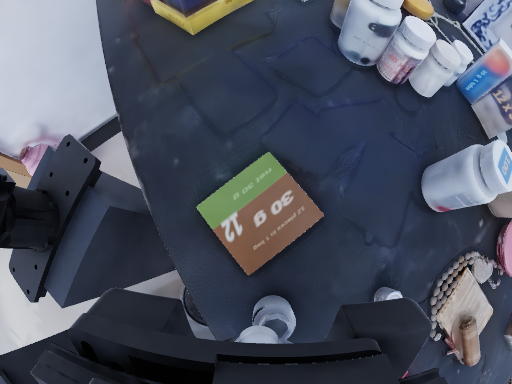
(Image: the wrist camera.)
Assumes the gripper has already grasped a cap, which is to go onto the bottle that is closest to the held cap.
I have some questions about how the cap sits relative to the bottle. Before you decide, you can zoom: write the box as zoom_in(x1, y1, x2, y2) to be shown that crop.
zoom_in(210, 274, 320, 384)
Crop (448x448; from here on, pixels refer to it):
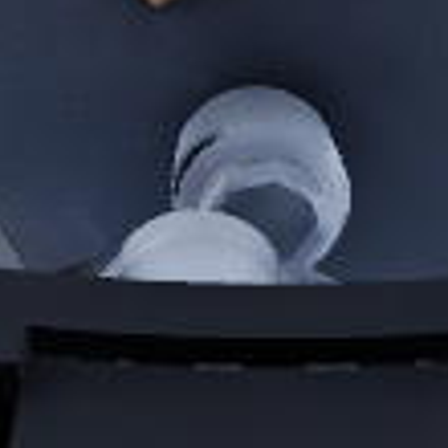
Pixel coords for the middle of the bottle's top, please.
(265, 232)
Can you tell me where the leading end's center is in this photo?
(197, 277)
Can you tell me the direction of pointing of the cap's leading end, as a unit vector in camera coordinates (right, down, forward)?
[0.03, 0.11, 0.99]
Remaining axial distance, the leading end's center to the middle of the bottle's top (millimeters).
3 mm
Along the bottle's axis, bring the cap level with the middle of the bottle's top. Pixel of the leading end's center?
(197, 270)
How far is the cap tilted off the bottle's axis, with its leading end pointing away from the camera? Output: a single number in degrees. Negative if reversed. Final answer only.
-4
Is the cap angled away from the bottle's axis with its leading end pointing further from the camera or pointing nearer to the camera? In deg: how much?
4° nearer
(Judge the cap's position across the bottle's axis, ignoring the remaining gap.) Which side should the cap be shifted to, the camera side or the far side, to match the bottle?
The camera side, 6 mm.
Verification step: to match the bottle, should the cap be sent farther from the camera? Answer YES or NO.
NO
